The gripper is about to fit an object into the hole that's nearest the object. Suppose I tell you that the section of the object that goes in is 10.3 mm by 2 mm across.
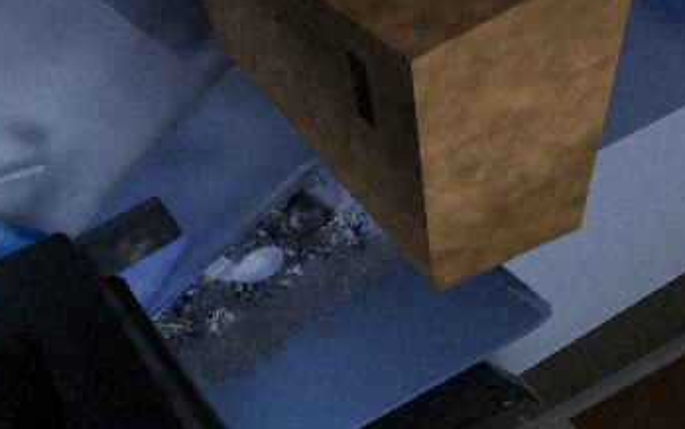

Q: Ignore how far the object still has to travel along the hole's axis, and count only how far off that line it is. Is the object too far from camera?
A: Yes

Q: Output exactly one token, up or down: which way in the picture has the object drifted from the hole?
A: down
